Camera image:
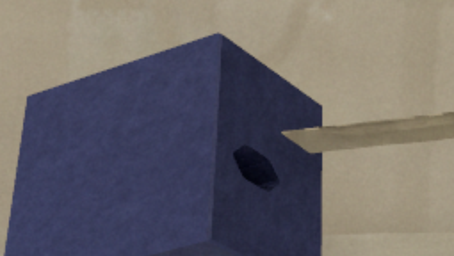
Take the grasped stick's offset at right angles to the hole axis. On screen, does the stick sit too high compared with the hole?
Yes
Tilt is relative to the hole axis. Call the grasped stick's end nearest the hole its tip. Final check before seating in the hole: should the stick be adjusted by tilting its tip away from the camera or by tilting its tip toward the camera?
It should be adjusted by tilting its tip 2° toward the camera.
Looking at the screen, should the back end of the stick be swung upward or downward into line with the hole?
upward
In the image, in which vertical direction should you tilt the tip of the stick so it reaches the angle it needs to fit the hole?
Down
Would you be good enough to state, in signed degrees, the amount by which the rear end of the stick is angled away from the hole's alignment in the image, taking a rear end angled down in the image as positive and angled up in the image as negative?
+8°
